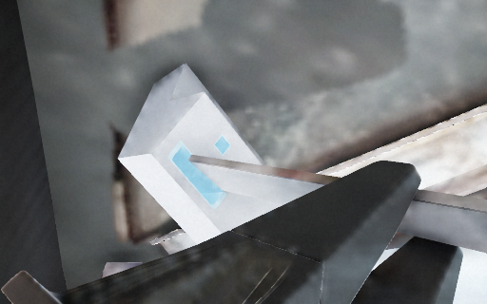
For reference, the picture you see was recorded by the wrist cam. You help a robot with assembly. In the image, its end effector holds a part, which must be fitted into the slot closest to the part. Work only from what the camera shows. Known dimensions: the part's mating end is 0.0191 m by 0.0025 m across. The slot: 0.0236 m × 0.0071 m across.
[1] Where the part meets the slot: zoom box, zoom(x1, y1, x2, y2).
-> zoom(110, 50, 350, 290)
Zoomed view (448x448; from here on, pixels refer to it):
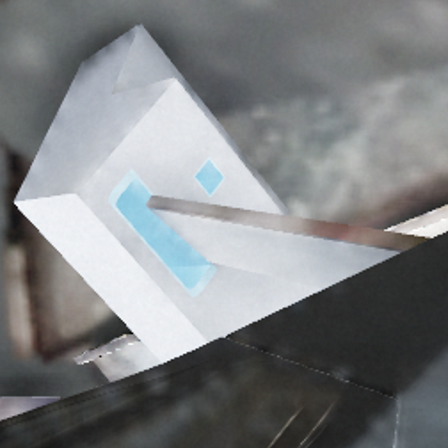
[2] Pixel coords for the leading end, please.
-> (178, 229)
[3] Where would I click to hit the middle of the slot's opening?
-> (163, 235)
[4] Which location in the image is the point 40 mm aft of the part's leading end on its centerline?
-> (320, 259)
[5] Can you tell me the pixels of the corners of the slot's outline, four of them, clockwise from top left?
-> (135, 176), (210, 265), (190, 292), (113, 203)
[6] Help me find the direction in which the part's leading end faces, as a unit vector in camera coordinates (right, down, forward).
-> [-0.59, -0.08, 0.80]
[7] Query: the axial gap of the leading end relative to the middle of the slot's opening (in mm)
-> 7.1 mm
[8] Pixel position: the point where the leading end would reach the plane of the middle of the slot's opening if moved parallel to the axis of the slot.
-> (156, 231)
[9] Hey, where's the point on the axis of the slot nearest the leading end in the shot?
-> (185, 233)
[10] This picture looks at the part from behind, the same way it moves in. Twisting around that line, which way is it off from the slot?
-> Counterclockwise.
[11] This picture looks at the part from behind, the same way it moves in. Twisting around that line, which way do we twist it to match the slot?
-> Clockwise.
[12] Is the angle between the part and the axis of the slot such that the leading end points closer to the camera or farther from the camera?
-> farther
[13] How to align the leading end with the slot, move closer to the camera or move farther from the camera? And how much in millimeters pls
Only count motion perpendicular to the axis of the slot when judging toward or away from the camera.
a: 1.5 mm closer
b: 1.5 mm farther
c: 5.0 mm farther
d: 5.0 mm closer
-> b
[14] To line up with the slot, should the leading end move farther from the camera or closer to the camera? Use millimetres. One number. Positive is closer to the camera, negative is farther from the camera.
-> -1.5
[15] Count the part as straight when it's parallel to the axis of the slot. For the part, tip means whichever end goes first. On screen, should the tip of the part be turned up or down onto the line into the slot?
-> down
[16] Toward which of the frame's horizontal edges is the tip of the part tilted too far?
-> Toward the top edge
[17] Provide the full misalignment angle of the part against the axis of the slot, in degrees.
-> 10 deg
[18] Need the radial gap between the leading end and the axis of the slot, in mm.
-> 1.8 mm
